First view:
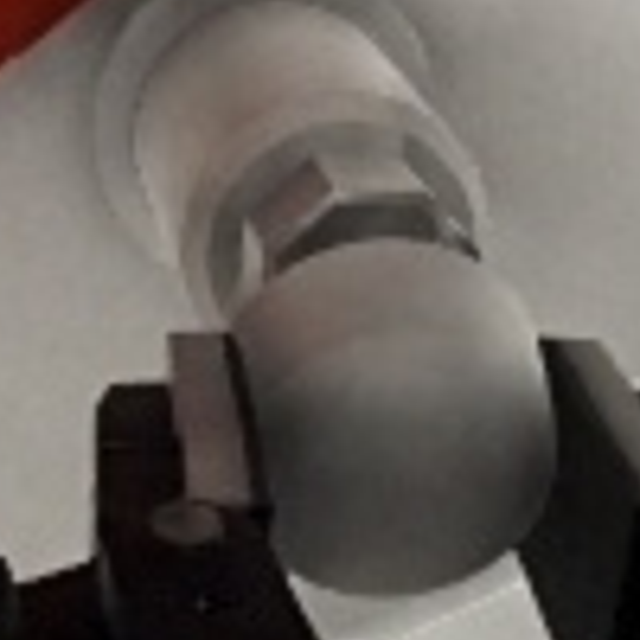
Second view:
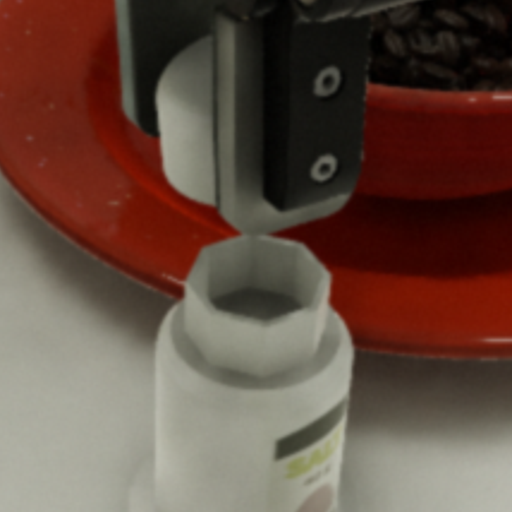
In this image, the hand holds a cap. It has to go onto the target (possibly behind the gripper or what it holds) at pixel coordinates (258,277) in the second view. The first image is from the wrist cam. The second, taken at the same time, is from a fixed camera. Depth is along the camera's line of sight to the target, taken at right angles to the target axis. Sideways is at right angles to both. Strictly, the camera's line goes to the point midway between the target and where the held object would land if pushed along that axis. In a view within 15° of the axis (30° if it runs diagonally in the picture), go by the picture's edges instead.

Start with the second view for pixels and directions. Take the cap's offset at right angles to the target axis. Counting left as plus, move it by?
-1.9 mm

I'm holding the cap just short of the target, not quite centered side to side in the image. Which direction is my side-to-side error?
Leftward.

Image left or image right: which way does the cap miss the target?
Image left

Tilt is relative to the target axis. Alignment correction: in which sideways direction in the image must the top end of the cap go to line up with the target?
Right

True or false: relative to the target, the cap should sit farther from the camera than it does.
False

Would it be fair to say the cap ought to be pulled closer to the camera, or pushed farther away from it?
pulled

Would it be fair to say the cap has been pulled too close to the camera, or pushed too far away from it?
pushed
